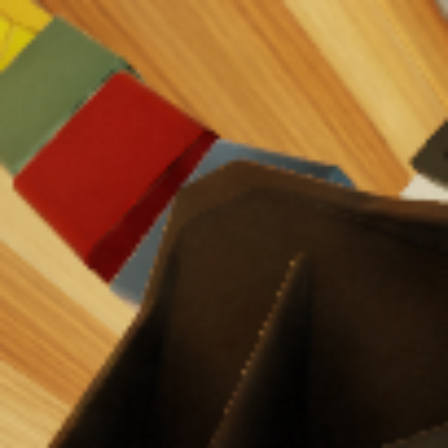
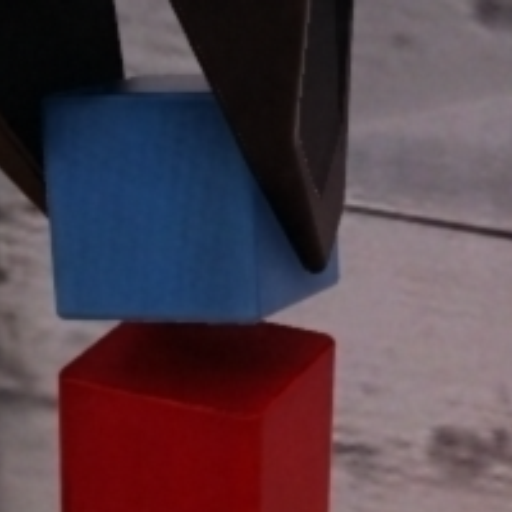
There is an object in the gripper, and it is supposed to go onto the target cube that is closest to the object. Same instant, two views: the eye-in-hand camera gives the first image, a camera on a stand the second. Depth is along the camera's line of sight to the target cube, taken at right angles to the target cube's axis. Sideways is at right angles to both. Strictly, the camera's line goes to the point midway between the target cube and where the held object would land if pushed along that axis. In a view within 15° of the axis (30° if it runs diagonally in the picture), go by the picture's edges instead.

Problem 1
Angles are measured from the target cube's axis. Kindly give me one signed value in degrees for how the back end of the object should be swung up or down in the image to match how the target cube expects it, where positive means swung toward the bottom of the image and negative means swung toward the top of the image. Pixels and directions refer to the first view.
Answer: +11°
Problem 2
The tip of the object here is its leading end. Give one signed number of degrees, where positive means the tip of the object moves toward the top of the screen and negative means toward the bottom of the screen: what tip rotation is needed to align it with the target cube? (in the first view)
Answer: 11
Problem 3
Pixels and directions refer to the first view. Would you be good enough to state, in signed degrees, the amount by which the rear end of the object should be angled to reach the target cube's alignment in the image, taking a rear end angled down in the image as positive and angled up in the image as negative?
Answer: +11°
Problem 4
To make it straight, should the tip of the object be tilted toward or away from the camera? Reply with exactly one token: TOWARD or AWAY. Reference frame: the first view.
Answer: TOWARD
